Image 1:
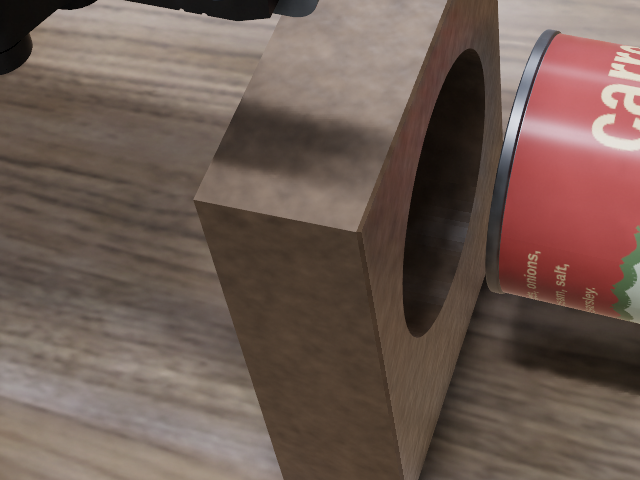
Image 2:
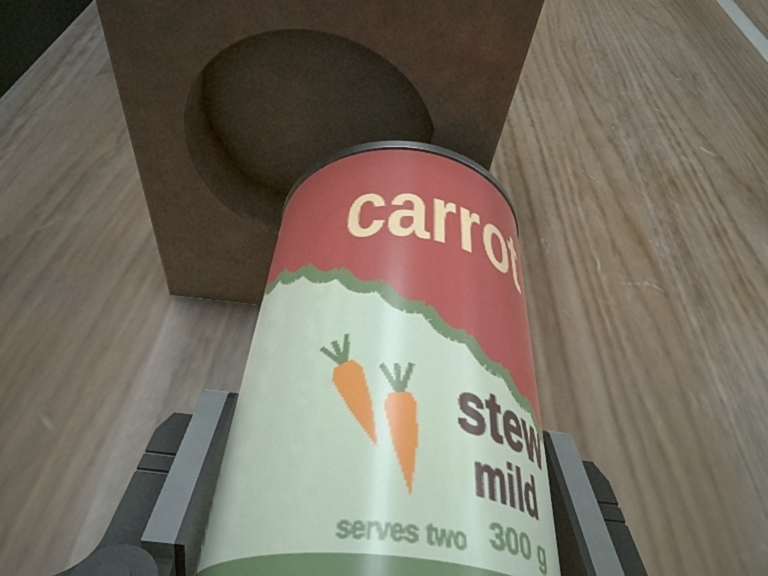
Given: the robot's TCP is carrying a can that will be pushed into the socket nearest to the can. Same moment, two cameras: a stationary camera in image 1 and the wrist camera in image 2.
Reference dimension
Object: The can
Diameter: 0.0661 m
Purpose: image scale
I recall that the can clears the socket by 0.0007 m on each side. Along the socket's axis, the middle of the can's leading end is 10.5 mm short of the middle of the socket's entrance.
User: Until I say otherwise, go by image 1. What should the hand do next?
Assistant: Move the can 11 mm toward the bottom of the picture and 30 mm to the near side. Then slide it straight in.
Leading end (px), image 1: [520, 161]
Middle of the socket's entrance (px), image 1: [446, 194]
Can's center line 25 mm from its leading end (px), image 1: [621, 182]
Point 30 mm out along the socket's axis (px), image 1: [575, 218]
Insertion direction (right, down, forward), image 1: [-0.94, -0.19, 0.29]
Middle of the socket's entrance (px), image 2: [311, 153]
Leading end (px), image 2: [398, 237]
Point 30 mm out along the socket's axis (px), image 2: [295, 229]
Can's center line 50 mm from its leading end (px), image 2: [389, 393]
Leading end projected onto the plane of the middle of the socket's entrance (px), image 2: [399, 212]
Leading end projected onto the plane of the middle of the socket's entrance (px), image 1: [479, 154]
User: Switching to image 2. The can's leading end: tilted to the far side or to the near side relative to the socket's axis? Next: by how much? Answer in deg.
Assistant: Near side, 2 degrees
